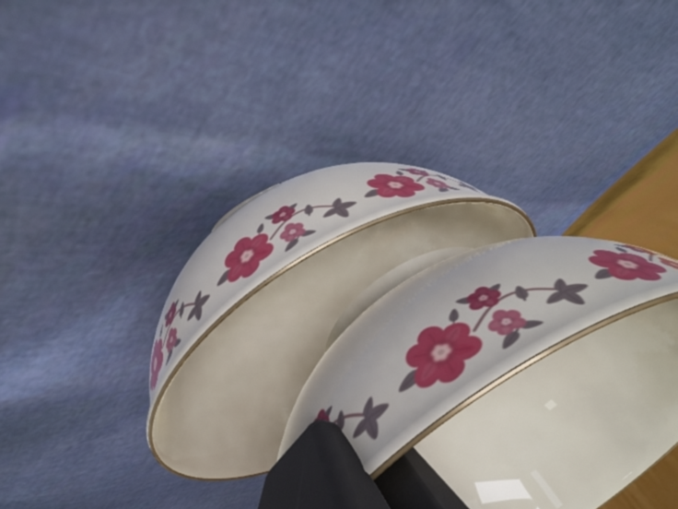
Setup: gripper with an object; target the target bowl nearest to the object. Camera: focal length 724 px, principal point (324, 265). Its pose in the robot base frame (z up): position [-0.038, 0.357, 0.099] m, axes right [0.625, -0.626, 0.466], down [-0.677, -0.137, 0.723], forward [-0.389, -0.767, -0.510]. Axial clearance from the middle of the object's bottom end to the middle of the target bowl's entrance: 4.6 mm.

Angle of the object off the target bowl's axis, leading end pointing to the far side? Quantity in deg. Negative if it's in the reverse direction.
6
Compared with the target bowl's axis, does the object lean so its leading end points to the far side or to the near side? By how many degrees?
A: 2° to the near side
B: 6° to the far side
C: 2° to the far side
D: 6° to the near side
B
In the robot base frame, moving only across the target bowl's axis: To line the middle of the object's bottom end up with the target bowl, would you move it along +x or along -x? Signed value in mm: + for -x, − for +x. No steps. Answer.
17
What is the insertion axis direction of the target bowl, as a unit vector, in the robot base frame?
[0.00, 0.00, -1.00]
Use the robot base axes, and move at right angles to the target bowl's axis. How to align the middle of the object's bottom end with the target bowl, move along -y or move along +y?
-y
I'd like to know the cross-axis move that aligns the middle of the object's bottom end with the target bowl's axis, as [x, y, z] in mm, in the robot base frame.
[-17.1, -4.2, 0.0]
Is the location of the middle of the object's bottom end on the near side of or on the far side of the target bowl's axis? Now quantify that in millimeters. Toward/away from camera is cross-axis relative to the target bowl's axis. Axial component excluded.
11 mm to the near side
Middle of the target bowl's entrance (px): (356, 358)
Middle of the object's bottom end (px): (412, 320)
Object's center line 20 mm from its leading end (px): (469, 401)
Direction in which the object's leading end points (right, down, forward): [-0.44, -0.67, 0.60]
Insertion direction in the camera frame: [-0.47, -0.72, 0.51]
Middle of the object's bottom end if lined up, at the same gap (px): (367, 375)
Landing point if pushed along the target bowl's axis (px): (399, 302)
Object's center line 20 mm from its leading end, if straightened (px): (470, 404)
